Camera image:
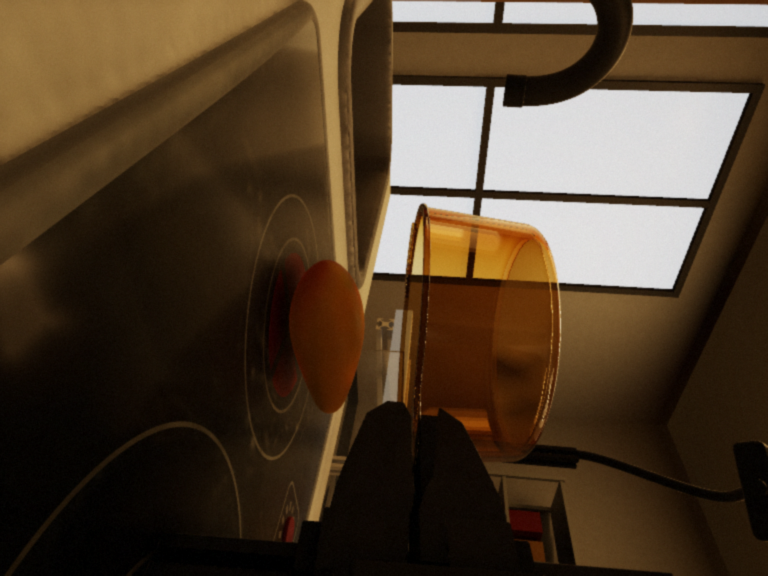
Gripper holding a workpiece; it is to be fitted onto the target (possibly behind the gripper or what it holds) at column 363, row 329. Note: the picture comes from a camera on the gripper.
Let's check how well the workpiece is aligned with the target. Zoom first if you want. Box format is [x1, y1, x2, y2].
[280, 120, 710, 550]
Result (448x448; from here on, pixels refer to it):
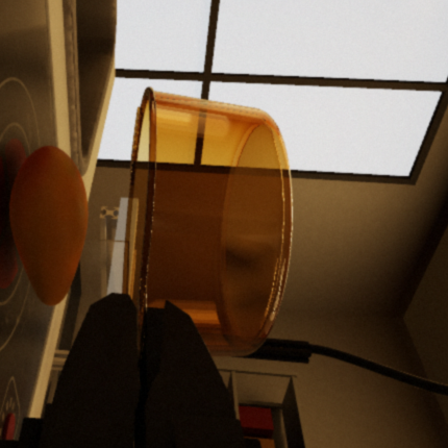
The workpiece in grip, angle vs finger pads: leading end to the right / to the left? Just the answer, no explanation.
Left
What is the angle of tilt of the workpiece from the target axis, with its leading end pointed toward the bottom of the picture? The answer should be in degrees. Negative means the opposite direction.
-1.1
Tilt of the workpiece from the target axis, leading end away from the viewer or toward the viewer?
Toward
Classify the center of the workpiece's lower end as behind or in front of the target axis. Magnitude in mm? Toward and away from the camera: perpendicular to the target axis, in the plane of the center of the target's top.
Hard to tell from this view: somewhere between 10 mm in front and 2 mm behind. I'd look again from closer, or from another side.
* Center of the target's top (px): (86, 218)
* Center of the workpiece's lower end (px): (133, 220)
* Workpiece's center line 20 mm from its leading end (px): (195, 225)
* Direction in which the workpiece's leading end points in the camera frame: [-1.00, -0.09, -0.01]
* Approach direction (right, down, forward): [-0.99, -0.06, 0.09]
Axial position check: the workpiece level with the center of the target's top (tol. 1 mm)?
No
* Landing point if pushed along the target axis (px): (84, 216)
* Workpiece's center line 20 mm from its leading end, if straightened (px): (196, 224)
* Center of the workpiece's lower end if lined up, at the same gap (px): (134, 221)
